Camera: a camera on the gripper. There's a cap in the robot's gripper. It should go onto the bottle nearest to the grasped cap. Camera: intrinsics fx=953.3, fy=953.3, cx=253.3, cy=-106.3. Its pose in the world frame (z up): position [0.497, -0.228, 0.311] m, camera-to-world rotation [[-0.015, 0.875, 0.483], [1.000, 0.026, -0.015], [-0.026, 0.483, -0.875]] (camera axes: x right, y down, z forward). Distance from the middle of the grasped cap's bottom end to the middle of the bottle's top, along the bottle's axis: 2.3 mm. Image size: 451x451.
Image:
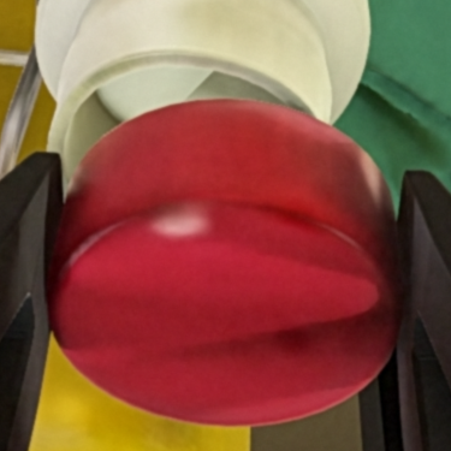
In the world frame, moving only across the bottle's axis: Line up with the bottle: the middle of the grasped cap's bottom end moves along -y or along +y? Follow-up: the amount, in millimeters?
-y, 5.1 mm

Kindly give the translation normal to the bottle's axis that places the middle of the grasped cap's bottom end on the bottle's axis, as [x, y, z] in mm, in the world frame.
[-6.4, -5.1, 0.0]

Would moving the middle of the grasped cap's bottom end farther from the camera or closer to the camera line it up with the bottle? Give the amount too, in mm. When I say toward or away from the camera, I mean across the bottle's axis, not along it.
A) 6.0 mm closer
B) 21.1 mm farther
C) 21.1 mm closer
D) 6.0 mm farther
A

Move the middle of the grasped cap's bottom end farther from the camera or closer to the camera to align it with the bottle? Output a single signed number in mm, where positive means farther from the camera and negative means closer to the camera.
-6.0

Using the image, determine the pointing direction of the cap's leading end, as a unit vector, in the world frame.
[-0.02, 0.00, -1.00]

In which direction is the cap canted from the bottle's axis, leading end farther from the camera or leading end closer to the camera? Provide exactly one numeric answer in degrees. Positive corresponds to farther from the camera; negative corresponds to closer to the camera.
-1

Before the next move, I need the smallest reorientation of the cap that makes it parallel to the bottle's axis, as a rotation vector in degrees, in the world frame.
[0, -1, 0]

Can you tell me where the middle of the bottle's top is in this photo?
(186, 165)

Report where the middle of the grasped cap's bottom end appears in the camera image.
(229, 222)

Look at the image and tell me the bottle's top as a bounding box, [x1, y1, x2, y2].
[44, 52, 329, 263]

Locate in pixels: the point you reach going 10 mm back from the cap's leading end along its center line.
(225, 295)

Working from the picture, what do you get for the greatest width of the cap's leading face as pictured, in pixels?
329 px

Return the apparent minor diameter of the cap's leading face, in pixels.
229 px

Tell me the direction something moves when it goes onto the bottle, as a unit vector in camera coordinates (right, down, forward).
[0.03, -0.48, 0.88]

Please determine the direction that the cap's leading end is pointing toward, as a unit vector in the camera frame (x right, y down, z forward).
[0.03, -0.50, 0.87]

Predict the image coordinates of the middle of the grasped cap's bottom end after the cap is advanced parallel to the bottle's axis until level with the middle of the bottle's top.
(230, 206)
